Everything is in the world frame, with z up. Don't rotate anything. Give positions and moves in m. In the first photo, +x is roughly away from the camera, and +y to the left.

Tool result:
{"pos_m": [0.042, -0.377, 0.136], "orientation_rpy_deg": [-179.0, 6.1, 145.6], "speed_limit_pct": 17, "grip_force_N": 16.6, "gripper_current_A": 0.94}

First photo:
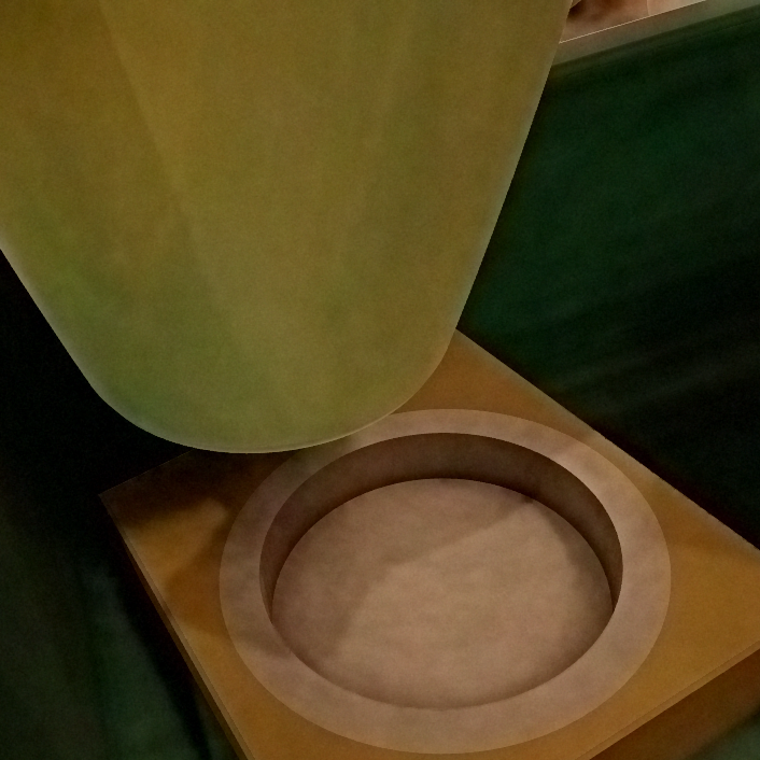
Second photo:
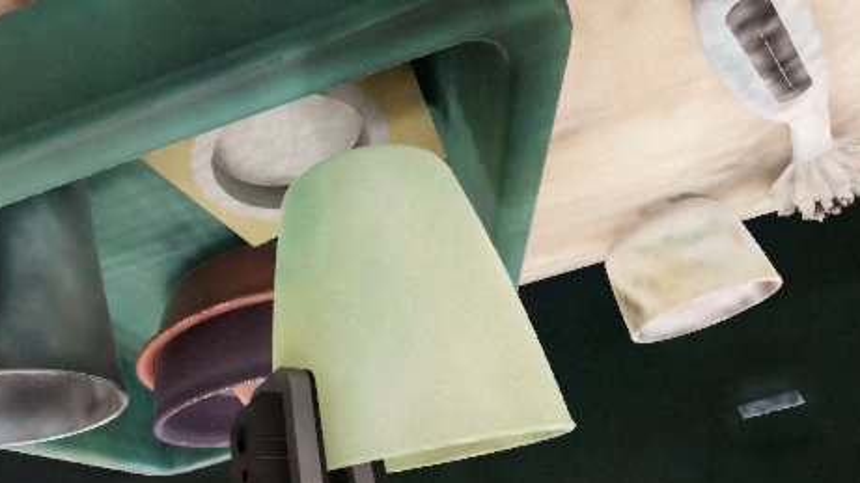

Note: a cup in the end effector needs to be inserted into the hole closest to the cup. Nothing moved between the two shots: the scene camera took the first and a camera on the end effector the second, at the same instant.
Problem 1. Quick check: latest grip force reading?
16.6 N
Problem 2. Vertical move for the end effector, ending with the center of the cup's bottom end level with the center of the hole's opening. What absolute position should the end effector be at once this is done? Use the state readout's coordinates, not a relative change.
[0.042, -0.377, 0.100]
